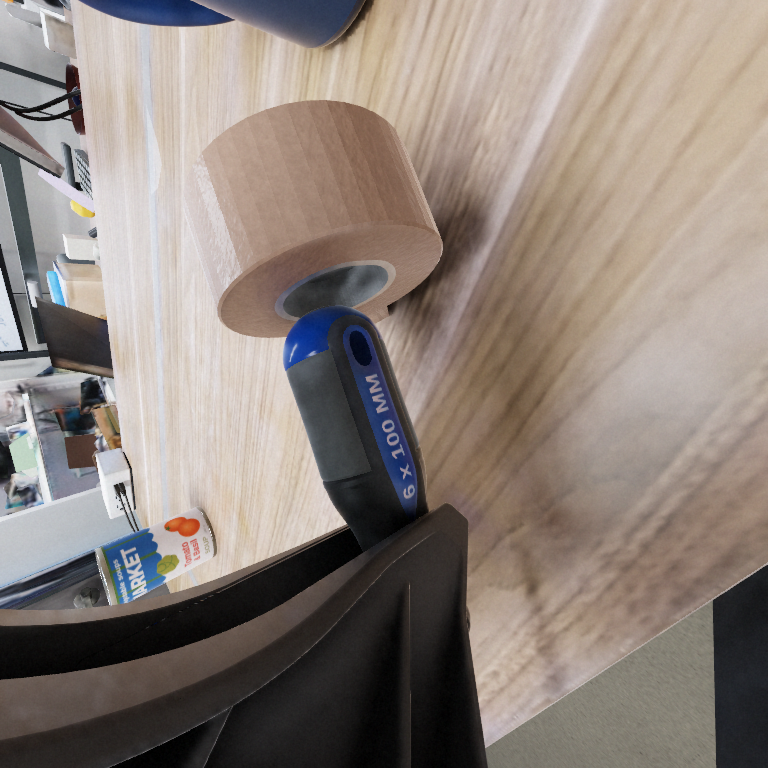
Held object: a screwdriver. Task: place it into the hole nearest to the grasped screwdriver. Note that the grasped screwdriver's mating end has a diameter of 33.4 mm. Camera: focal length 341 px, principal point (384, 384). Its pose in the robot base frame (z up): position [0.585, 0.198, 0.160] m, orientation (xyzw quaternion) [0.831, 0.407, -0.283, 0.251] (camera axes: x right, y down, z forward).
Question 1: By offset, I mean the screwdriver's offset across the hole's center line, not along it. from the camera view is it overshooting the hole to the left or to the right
to the left

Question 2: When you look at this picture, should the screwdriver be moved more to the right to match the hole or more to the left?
right

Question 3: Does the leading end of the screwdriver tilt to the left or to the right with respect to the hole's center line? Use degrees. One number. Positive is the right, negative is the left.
1

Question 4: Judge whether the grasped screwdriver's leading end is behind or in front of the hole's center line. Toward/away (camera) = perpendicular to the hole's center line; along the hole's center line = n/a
behind

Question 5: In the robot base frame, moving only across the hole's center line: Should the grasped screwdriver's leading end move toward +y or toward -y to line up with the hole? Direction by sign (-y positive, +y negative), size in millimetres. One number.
-9.0

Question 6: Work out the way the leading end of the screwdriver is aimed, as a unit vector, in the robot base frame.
[-0.95, 0.30, 0.01]

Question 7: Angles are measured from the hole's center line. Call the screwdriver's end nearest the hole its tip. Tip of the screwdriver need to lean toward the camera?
No

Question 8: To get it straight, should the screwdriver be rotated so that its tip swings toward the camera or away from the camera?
Away from the camera

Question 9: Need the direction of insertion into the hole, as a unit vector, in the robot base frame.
[-0.96, 0.28, 0.00]
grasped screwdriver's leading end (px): (320, 312)
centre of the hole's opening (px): (337, 294)
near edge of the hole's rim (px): (331, 270)
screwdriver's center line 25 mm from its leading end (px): (344, 382)
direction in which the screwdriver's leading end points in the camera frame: [-0.33, -0.94, 0.05]
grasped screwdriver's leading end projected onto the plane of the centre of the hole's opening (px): (319, 307)
